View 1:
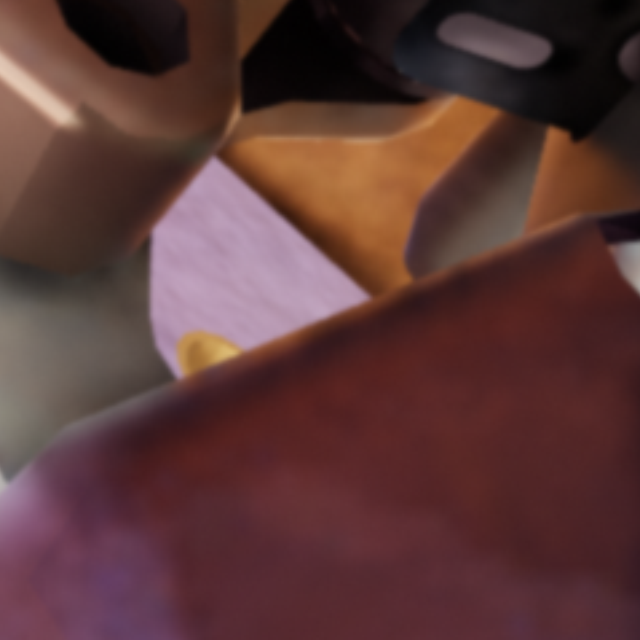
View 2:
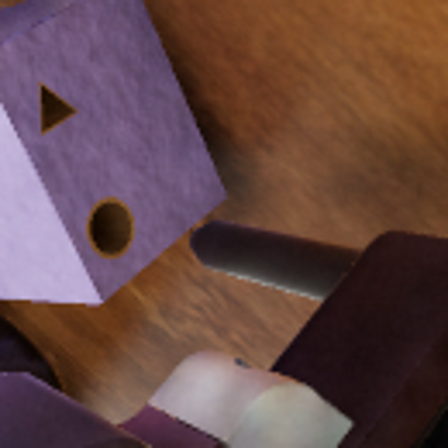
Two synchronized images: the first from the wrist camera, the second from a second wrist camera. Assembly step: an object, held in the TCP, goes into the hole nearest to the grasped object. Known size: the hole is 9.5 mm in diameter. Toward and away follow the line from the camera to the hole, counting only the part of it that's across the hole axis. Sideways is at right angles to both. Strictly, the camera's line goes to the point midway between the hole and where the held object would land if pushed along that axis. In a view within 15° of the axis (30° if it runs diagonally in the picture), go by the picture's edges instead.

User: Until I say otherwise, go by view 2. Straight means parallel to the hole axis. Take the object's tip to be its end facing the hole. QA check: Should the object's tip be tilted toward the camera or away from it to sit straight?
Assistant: The tip should be tilted 13° toward the camera.

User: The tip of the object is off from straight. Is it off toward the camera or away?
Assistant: away

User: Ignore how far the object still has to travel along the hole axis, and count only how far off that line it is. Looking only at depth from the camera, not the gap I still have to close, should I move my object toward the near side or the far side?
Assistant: Toward the near side.

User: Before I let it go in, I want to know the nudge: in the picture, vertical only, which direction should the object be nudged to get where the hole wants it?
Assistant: Up

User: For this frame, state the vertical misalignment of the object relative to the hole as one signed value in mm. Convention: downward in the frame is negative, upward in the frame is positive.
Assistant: -2.5 mm

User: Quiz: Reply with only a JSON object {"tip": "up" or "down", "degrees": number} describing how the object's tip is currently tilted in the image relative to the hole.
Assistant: {"tip": "up", "degrees": 7}
